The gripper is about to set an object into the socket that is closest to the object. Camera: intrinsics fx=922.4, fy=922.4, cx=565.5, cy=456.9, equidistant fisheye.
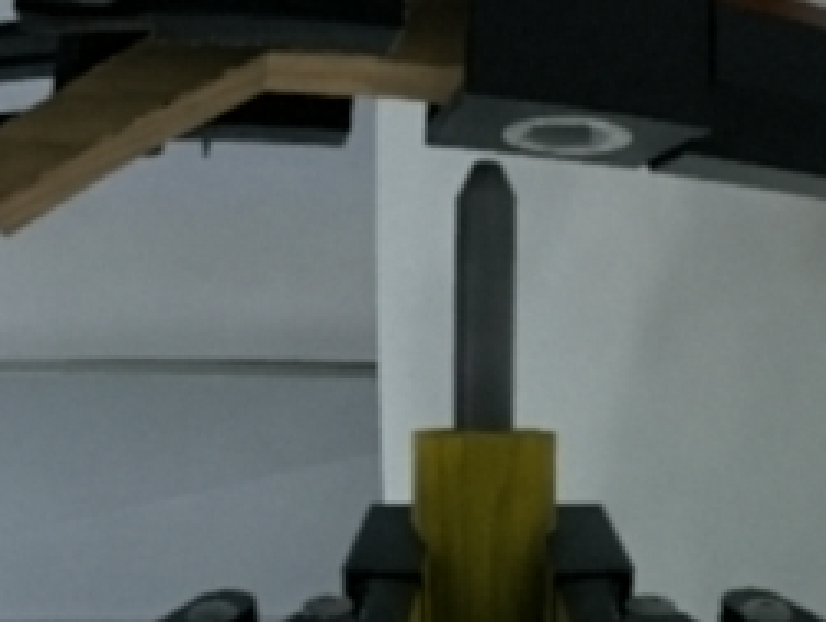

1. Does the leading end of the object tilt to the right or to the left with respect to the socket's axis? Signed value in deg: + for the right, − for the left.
-1

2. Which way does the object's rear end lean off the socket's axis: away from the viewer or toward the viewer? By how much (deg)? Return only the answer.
1° away

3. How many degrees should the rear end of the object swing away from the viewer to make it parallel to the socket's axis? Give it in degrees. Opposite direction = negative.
-1

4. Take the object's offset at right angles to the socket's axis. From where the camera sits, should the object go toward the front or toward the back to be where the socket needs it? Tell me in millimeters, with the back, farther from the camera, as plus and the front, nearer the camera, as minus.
+4 mm
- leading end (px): (486, 161)
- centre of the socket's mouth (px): (567, 136)
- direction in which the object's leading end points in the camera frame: [0.01, -1.00, -0.08]
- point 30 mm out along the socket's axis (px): (559, 410)
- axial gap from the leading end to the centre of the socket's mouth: 4 mm
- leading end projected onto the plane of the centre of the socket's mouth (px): (488, 124)
